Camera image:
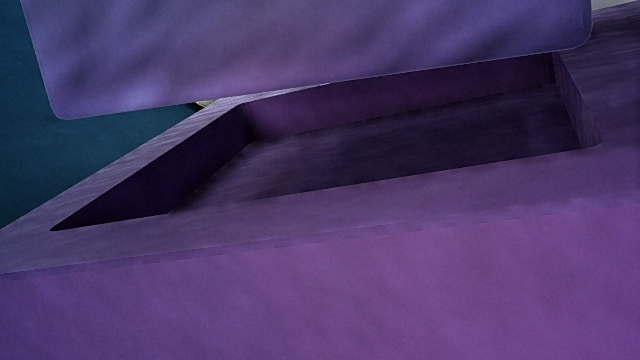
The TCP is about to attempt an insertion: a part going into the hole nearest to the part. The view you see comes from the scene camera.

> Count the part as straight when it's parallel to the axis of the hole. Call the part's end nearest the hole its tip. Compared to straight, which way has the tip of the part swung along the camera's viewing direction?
Toward the camera

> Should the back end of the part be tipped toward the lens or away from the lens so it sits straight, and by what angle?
Toward the lens, 3°

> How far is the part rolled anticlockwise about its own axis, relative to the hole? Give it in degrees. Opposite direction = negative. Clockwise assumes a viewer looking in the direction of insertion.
-1

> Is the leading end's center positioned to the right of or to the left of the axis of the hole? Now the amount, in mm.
3.5 mm right

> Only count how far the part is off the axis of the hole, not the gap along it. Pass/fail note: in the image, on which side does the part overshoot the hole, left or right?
Right

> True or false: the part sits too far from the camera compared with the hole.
True

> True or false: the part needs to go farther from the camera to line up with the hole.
False

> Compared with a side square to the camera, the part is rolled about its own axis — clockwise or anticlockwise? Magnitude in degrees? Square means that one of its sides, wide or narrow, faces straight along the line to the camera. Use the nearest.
16° clockwise

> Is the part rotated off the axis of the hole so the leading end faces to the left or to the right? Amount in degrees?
5° left

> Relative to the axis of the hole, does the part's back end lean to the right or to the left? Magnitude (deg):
5° right
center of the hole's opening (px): [342, 115]
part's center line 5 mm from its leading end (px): [344, 32]
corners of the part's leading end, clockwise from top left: [50, 123], [249, 65], [554, 17], [594, 48]
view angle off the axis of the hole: 78°
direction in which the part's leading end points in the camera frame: [0.17, 0.95, 0.26]
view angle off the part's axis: 86°
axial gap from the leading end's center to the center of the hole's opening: 8.7 mm
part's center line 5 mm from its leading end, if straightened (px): [341, 33]
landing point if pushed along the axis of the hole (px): [360, 107]
